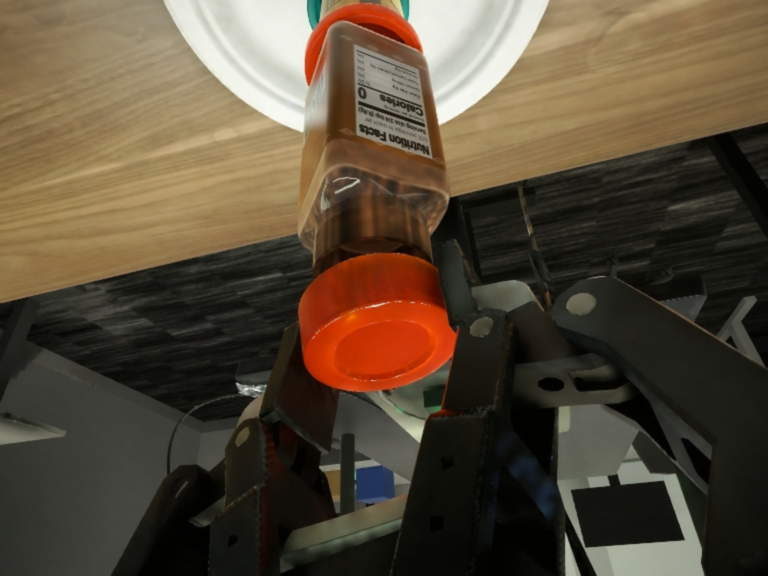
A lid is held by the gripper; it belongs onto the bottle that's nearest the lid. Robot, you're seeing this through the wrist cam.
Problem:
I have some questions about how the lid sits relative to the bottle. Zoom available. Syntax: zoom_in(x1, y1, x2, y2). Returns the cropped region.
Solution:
zoom_in(260, 170, 480, 390)
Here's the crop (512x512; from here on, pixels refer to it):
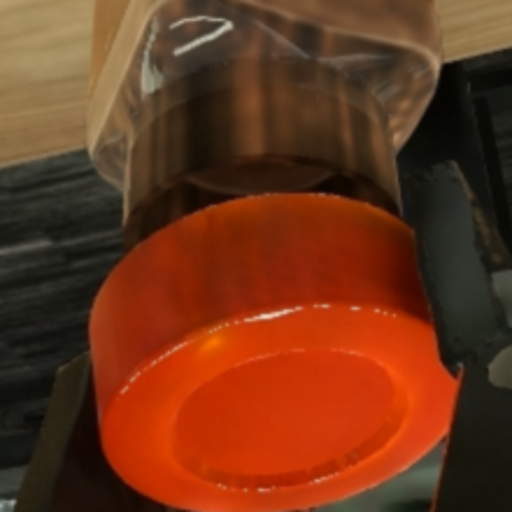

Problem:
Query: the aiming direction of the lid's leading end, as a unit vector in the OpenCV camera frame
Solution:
[-0.17, -0.74, 0.64]

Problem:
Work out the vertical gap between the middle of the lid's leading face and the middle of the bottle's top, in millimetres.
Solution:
11 mm

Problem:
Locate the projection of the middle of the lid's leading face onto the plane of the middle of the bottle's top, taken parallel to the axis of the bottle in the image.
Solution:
[263, 244]

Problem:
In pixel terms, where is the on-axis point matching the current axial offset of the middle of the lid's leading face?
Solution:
[267, 318]

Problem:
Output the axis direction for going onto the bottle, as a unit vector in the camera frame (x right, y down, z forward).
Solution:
[-0.05, -0.84, 0.54]

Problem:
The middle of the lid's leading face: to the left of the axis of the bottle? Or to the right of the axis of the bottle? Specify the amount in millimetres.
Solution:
0 mm

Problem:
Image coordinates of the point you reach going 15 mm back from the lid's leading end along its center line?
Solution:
[287, 416]

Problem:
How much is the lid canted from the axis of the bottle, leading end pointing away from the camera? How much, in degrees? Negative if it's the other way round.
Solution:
8

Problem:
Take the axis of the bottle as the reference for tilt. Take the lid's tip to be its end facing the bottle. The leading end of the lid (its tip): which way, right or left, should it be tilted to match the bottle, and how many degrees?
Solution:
Right, 7°

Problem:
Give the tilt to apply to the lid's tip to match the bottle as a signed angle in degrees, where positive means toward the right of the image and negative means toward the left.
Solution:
+7°

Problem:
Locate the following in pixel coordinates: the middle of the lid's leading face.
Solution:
[267, 317]
